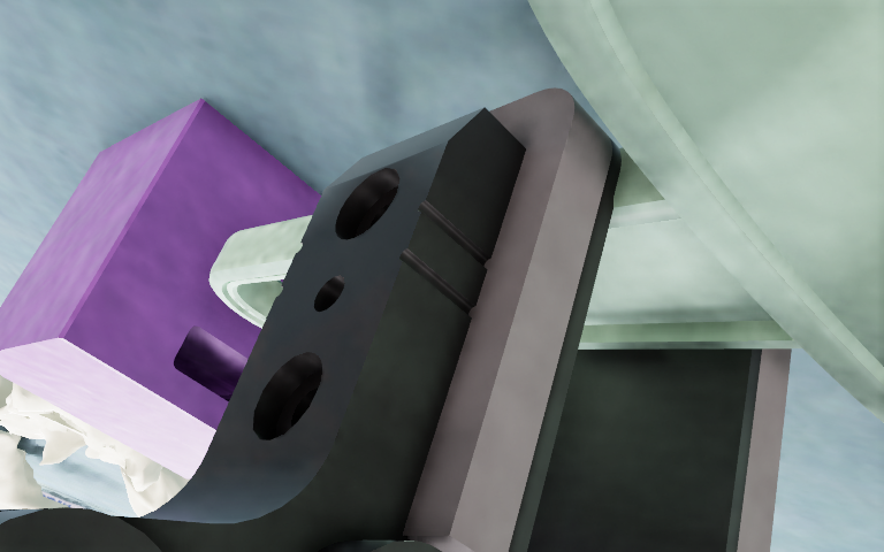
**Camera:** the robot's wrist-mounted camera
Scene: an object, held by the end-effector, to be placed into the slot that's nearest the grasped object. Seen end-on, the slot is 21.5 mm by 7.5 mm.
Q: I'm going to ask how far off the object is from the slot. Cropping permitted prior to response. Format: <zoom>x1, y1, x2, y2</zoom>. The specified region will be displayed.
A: <zoom>0, 30, 480, 510</zoom>
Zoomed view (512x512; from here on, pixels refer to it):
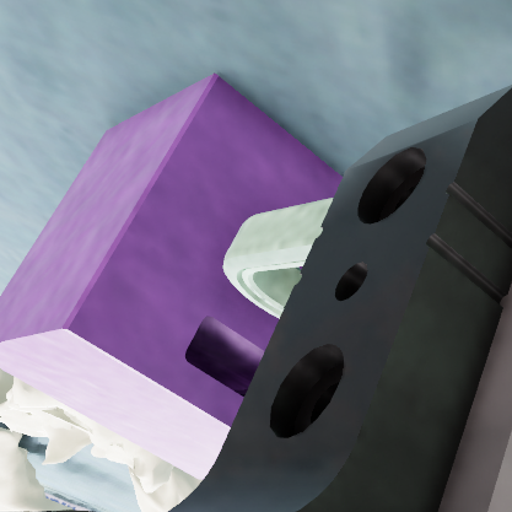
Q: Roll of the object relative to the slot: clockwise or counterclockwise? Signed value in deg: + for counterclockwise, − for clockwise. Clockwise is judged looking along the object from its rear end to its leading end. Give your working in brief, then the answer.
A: Across its leading end, its midline runs from (254, 306) to (277, 261)
Matched to the slot, that would run from (253, 305) to (277, 261)
So it's rolled about 1° counterclockwise
Answer: 1
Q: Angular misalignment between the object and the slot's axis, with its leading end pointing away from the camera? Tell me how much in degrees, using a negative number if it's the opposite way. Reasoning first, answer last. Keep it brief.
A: Leading end at (265, 283)
10 mm back along its center line: (307, 279)
If it were straight, that would be at (308, 274)
The difference has a component of 2.0 px closer to the camera
At about 6.81 px/mm, that's 2.0 / 6.81 = 0.3 mm
Its rear end leans asin(0.3 / 10) = 2° that way, so its leading end points farther from the camera
Answer: 2
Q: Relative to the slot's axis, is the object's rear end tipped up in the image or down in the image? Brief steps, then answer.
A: Leading end at (265, 283)
10 mm back along its center line: (307, 279)
If it were straight, that would be at (308, 274)
The difference has a component of 5.2 px down in the image
At about 8.13 px/mm, that's 5.2 / 8.13 = 0.6 mm
Its rear end leans asin(0.6 / 10) = 3° that way, so its leading end points up in the image
Answer: Down
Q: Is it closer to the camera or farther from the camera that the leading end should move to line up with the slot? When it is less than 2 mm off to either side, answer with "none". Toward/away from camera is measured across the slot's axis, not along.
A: Farther
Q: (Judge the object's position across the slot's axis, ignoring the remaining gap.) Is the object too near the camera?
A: Yes
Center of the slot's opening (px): (253, 373)
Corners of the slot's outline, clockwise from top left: (206, 312), (318, 387), (298, 431), (182, 358)
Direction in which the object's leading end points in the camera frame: [-0.66, 0.06, 0.75]
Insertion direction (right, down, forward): [-0.67, 0.13, 0.73]
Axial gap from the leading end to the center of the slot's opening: 16.3 mm
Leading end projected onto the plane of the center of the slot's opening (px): (204, 296)
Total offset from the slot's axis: 13.3 mm
